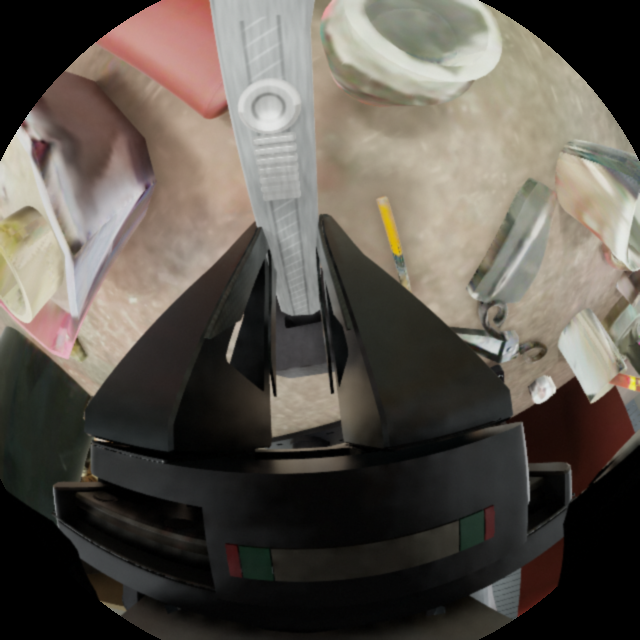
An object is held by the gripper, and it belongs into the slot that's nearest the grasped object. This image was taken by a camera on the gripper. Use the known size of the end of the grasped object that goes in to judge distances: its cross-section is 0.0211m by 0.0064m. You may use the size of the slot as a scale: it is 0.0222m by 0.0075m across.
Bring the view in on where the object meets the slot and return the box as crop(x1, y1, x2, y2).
crop(190, 190, 360, 360)
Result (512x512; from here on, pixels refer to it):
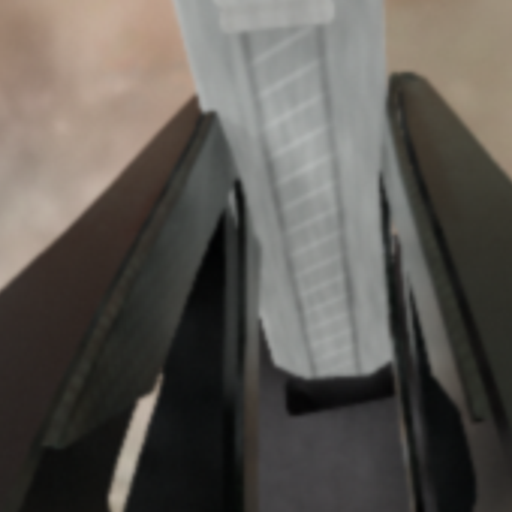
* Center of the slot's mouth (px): (342, 386)
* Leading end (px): (337, 364)
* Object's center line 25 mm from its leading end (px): (323, 276)
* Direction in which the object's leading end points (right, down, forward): [0.02, 0.49, 0.87]
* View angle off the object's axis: 32 degrees
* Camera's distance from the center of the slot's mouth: 13.3 cm
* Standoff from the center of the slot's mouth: 3.3 mm
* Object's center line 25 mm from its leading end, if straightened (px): (285, 307)
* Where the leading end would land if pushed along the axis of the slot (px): (342, 370)
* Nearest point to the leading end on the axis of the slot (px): (337, 380)

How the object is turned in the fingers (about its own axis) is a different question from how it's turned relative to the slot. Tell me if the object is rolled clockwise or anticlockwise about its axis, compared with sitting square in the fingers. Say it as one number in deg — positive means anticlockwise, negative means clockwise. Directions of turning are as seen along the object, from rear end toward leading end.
-1

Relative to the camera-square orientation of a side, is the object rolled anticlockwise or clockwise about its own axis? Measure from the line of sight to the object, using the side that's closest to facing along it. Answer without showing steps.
Clockwise

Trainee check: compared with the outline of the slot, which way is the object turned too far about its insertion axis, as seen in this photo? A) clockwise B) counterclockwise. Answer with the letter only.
A

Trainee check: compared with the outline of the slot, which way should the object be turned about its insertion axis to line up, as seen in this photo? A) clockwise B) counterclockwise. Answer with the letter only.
B

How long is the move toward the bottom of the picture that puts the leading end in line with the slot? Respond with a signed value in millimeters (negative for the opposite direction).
3.1

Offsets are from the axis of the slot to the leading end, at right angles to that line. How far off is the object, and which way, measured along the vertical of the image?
3.1 mm toward the top

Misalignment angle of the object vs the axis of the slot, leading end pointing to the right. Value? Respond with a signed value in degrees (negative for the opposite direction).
-13

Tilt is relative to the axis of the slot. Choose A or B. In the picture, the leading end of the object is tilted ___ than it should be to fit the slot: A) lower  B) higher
A

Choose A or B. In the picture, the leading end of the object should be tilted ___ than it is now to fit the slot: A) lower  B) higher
B
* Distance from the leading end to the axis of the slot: 3.1 mm
